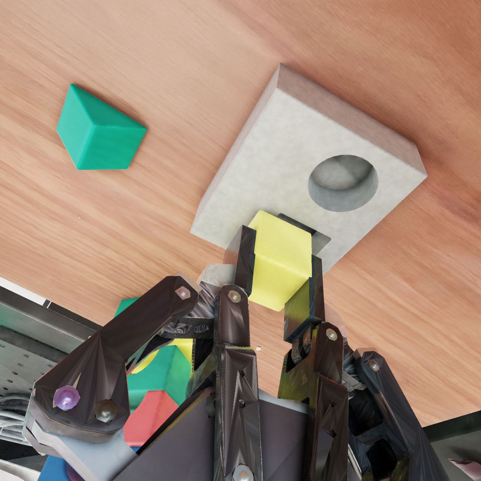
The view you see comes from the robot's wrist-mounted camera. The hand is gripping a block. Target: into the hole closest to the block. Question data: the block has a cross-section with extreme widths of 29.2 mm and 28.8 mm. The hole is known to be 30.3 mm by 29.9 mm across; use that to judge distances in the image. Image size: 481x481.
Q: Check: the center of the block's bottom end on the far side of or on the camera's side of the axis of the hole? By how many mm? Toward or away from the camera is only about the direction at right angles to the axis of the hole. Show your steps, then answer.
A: Leading end at [271, 239], hole at [289, 244]
Gap along the axis ≈ 1.9 mm
Pushed straight in, it lands at [271, 237]
Its miss has a component of 5.9 px towards the camera
Scale that way ≈ 1.48 px/mm
Offset = 5.9 / 1.48 = 4.0 mm
So: Camera's side, 4.0 mm

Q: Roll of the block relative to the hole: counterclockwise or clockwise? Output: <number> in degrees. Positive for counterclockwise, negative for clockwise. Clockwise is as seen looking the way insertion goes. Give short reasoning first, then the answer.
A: Across its leading end, its midline runs from [245, 228] to [296, 251]
Matched to the hole, that would run from [245, 227] to [295, 251]
So it's rolled about 1° counterclockwise
So: 1

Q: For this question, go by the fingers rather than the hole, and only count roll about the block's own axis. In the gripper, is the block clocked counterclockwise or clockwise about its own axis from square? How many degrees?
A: Clockwise, 1 degree

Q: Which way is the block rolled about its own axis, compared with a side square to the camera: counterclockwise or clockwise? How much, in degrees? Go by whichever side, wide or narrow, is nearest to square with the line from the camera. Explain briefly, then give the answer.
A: Across its leading end, its midline runs from [245, 228] to [296, 251]
Square to the camera, that would run from [242, 237] to [300, 242]
So it's rolled about 26° clockwise
So: Clockwise, 26 degrees

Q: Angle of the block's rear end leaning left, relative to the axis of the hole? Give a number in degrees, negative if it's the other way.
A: -1
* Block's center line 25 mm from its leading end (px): [267, 277]
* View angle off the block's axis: 43 degrees
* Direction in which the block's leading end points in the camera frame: [0.12, -0.68, 0.73]
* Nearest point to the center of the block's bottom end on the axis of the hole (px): [289, 247]
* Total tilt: 1 degree
